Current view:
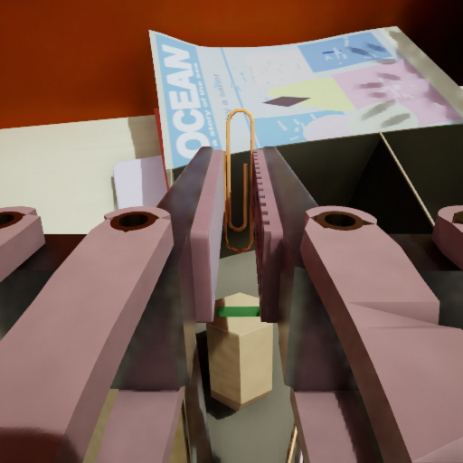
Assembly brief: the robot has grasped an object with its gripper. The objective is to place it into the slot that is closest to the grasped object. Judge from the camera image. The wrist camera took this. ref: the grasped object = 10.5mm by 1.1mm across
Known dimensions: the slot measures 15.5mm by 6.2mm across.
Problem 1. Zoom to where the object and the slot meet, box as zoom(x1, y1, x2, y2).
zoom(160, 100, 380, 320)
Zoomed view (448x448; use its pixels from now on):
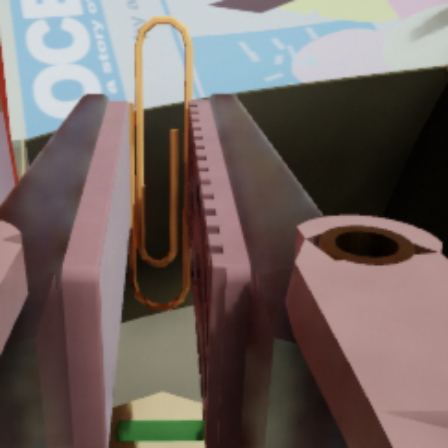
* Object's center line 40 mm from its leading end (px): [158, 66]
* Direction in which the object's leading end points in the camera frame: [0.01, 0.94, 0.34]

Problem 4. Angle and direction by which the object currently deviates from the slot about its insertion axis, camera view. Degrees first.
11° clockwise

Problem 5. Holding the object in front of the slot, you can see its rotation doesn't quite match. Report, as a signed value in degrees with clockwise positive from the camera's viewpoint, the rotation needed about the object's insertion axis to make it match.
-11 degrees
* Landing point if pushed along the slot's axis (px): [162, 420]
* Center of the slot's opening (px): [162, 430]

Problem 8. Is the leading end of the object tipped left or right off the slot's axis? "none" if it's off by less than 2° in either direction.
none

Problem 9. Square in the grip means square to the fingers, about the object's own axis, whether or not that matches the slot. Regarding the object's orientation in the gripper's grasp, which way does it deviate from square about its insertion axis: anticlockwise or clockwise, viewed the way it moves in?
Clockwise

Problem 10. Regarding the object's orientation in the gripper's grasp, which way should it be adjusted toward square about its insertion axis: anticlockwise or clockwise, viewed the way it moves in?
Anticlockwise

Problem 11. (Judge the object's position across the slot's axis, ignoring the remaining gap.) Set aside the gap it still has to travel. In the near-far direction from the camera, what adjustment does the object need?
Move it nearer the camera.
